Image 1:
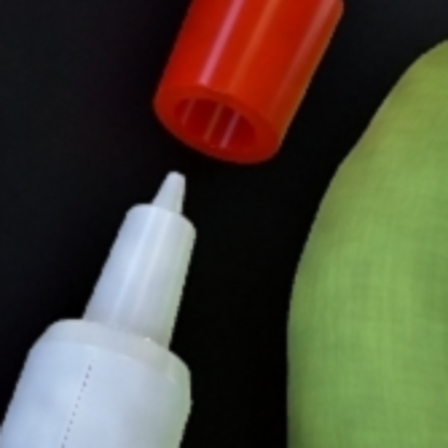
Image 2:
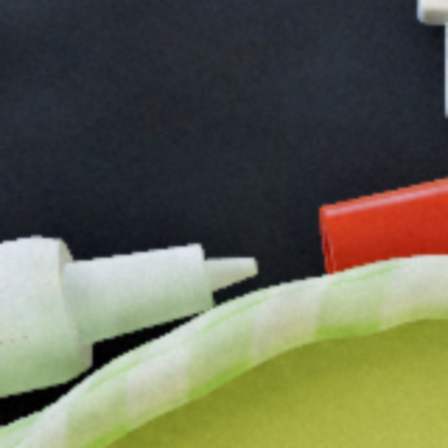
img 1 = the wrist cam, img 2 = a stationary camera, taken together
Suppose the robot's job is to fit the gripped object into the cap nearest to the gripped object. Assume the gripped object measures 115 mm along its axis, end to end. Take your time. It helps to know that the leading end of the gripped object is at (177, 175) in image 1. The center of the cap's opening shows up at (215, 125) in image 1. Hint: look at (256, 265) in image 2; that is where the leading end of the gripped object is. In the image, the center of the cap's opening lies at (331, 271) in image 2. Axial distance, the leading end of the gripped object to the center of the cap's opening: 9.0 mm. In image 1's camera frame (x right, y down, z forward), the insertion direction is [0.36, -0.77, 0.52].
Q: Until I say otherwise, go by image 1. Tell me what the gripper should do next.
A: Tilt the gripped object's tail end 5° to the left, pivoting on its leading end. Move the gripped object 2 mm to the right and 2 mm away from the viewer. Then push it straight in.
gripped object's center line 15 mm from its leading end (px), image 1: (138, 292)
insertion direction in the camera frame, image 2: [0.98, -0.17, 0.06]
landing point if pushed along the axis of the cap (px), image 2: (327, 253)
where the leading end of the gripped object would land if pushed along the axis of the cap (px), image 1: (204, 113)
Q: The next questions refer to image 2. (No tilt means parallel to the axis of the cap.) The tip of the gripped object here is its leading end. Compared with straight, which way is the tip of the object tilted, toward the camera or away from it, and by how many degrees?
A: Away from the camera, 4°
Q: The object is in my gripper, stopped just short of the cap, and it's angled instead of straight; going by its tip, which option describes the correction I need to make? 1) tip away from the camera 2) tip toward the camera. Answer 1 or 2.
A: 2
